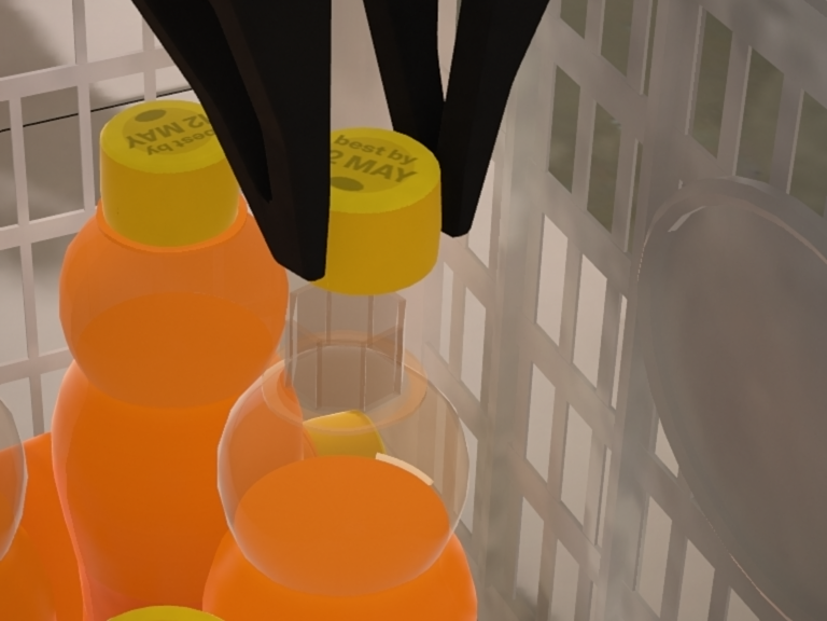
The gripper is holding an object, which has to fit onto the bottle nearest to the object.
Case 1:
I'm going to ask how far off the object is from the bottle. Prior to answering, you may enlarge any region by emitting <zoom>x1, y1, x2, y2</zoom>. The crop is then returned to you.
<zoom>230, 150, 500, 420</zoom>
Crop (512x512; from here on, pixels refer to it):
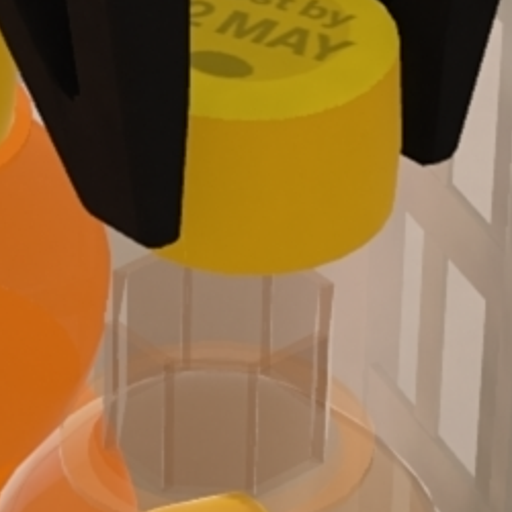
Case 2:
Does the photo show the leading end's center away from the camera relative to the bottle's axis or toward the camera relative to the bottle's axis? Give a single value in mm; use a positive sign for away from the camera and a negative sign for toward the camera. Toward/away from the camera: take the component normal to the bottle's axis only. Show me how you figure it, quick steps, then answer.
Leading end at [252, 192], bottle at [219, 303]
Gap along the axis ≈ 8.1 mm
Pushed straight on, it lands at [250, 261]
Its miss has a component of 42.8 px away from the camera
Scale that way ≈ 5.91 px/mm
Offset = 42.8 / 5.91 = 7.2 mm
Answer: 7.2
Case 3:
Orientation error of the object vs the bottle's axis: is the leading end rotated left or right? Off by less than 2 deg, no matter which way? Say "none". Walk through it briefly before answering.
Leading end at [252, 192]
10 mm back along its center line: [252, 106]
If it were straight, that would be at [254, 105]
The difference has a component of 2.1 px left
At about 10.53 px/mm, that's 2.1 / 10.53 = 0.2 mm
Its top leans asin(0.2 / 10) = 1° that way, so its leading end points right
Answer: none
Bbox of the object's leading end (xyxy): [108, 112, 396, 276]
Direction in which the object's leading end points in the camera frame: [-0.01, 0.81, 0.59]
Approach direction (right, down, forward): [-0.03, 0.82, 0.58]
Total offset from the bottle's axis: 7.8 mm
